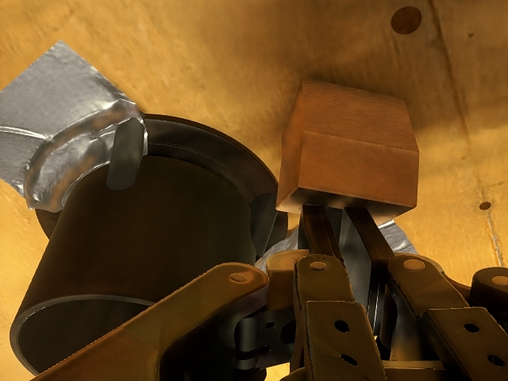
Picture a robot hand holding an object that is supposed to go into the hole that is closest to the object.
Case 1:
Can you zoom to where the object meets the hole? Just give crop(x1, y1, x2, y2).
crop(280, 160, 380, 260)
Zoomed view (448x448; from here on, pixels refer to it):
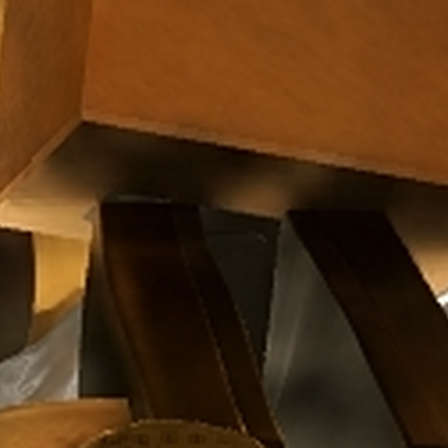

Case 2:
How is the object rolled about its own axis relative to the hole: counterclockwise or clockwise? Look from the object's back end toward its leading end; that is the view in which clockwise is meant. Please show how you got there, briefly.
Across its leading end, its midline runs from (164, 234) to (273, 232)
Matched to the hole, that would run from (167, 230) to (270, 236)
So it's rolled about 19° counterclockwise
Answer: Counterclockwise
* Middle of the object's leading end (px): (219, 233)
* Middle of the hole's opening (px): (213, 225)
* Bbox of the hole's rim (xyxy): [90, 192, 340, 256]

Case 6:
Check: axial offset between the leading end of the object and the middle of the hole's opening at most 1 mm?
Yes
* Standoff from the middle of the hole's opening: 0.5 mm
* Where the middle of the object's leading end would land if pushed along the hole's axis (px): (219, 226)
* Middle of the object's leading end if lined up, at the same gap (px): (212, 232)
